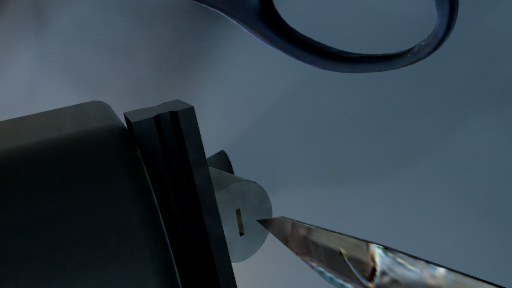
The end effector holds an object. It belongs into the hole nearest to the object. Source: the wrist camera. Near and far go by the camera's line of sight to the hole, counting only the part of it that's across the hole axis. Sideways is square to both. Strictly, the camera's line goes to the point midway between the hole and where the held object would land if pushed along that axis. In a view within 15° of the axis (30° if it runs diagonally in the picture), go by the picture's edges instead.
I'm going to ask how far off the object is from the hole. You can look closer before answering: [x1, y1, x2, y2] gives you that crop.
[210, 150, 340, 280]
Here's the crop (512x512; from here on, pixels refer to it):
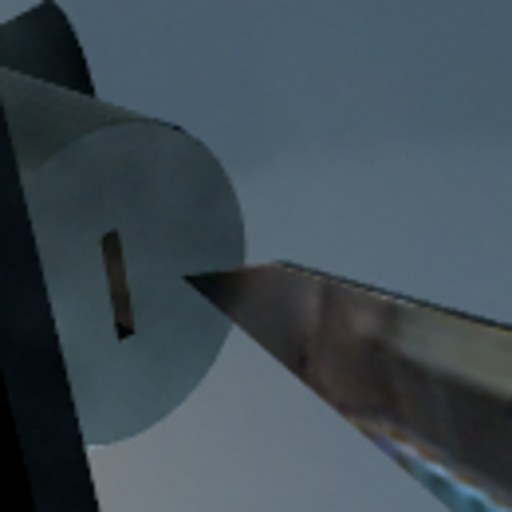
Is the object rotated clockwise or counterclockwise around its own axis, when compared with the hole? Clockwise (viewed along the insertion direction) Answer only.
Clockwise
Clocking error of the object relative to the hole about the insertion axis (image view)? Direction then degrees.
CW 14 deg
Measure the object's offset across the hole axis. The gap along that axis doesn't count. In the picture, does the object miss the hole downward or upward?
It misses upward in the picture.
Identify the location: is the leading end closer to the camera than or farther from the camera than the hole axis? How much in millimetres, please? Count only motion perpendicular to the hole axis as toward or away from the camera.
3.2 mm farther
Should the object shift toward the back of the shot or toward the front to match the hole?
Toward the front
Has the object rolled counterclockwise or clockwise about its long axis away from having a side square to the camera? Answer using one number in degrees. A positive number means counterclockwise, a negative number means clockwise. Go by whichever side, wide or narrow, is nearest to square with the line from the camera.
26
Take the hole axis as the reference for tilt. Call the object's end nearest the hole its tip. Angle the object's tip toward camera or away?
toward
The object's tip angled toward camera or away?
away
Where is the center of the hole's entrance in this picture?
(117, 285)
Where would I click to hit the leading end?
(186, 274)
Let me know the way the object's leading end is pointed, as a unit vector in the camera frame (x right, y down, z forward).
[-0.50, -0.10, 0.86]
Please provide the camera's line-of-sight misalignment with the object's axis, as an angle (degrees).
33
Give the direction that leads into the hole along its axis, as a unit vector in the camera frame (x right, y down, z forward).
[-0.62, -0.16, 0.77]
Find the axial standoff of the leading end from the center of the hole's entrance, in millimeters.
4.8
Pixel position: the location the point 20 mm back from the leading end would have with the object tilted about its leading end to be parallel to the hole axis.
(326, 333)
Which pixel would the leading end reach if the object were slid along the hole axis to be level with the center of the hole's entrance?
(155, 261)
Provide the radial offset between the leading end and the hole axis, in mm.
4.8
